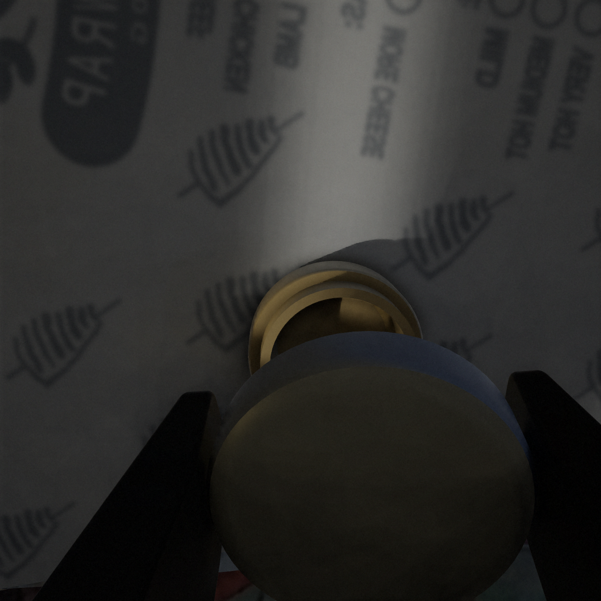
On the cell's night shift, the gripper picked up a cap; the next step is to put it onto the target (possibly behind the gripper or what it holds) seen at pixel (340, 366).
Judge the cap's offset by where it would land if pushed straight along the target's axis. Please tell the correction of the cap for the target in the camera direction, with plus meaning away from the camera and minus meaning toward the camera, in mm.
+4.4 mm
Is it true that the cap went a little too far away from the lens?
No
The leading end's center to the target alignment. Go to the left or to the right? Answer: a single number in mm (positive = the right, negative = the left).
1.0
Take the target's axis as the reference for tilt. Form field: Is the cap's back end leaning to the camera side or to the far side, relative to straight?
The back end leans 6.4° to the far side.
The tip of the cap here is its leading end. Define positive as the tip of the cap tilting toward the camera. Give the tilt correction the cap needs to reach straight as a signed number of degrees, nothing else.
-6.4
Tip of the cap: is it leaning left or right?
Right.
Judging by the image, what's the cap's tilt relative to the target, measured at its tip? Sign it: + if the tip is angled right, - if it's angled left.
8.8°
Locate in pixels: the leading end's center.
x=366, y=466
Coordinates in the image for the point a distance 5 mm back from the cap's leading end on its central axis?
x=367, y=491
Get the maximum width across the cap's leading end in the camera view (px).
305
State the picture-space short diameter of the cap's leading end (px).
251
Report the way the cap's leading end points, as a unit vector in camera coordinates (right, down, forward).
[0.06, -0.38, 0.92]
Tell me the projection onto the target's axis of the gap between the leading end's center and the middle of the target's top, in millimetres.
49.3
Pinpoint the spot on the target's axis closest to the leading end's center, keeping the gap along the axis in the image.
x=383, y=492
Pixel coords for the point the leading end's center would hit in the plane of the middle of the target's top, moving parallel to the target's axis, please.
x=329, y=349
